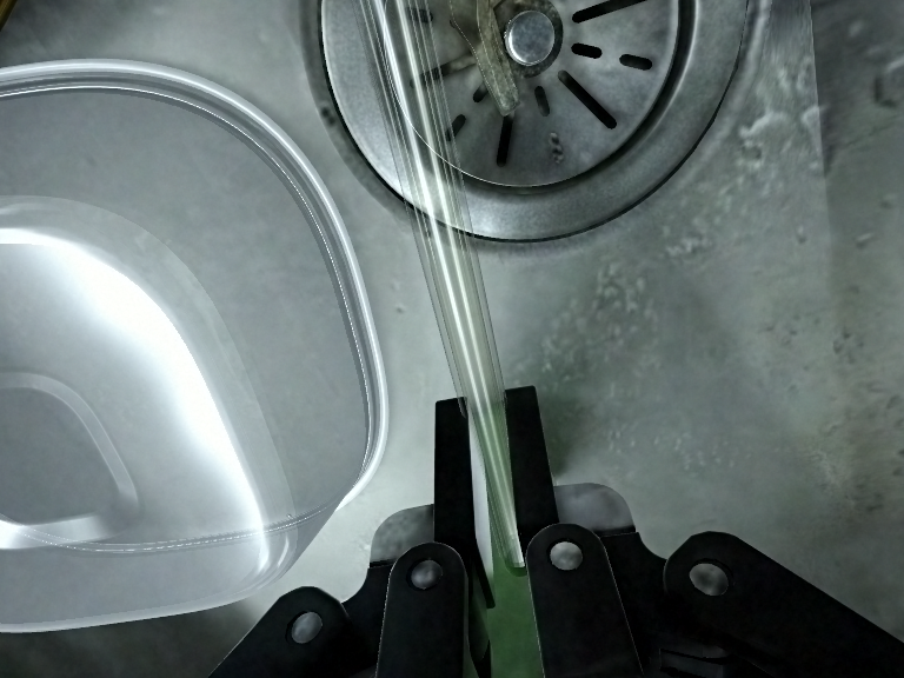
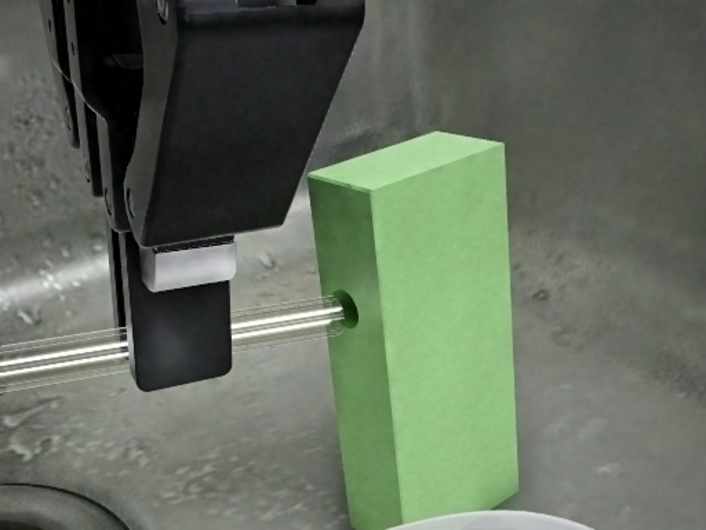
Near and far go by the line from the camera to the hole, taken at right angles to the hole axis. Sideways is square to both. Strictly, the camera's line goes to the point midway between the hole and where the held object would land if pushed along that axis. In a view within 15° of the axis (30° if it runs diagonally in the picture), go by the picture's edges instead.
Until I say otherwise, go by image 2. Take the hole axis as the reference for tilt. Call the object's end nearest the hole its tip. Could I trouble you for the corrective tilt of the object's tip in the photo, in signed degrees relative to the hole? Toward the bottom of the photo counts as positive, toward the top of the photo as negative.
-13.5°

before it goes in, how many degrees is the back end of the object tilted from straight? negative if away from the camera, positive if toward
-8.3°
